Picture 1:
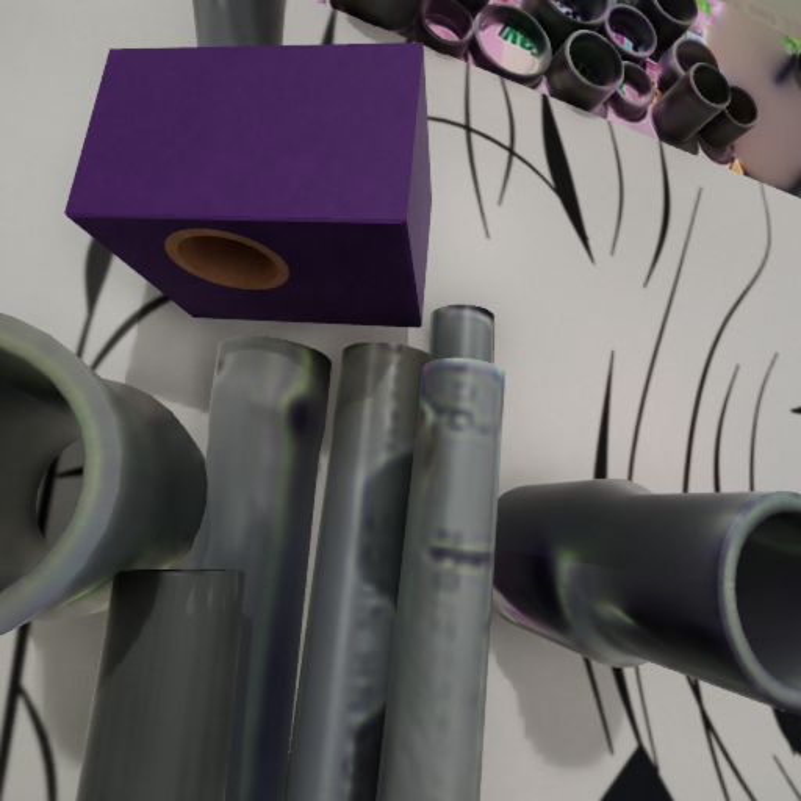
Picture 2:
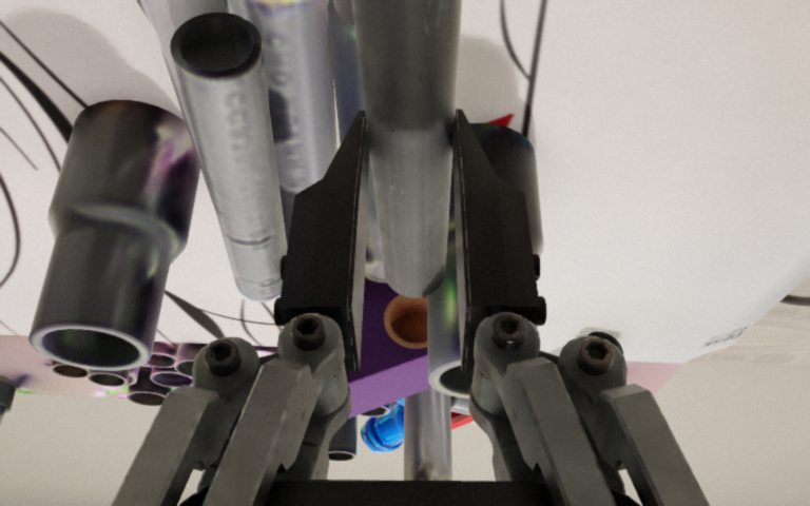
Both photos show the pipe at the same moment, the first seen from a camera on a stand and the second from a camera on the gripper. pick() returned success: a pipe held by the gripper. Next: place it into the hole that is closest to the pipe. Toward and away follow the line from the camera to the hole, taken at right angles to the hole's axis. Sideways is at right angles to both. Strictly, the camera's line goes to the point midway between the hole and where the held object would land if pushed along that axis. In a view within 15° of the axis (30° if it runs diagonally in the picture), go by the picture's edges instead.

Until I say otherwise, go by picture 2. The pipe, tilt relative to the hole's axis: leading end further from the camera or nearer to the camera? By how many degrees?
further, 6 degrees

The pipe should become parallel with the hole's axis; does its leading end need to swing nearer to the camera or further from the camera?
nearer

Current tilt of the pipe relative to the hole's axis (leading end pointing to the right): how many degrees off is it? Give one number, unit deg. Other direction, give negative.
3

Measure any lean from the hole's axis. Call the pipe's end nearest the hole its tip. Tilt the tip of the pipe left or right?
Left

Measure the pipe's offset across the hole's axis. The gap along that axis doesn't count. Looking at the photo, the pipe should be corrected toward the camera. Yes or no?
No

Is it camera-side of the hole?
Yes.
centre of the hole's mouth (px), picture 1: [229, 262]
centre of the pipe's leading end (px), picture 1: [183, 570]
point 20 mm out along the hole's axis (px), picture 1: [212, 353]
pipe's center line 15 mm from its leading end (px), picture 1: [169, 675]
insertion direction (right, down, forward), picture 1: [0.09, -0.97, 0.23]
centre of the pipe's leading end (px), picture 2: [414, 270]
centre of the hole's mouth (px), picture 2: [415, 319]
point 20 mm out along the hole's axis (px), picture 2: [418, 295]
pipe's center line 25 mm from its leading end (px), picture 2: [413, 234]
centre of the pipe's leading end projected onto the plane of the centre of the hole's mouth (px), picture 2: [407, 347]
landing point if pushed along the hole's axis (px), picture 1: [243, 236]

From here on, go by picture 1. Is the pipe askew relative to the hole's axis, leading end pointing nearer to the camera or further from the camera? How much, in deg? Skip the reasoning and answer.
further, 6 degrees

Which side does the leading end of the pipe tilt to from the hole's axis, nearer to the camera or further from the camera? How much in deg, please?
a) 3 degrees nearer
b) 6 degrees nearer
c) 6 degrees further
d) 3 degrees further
c
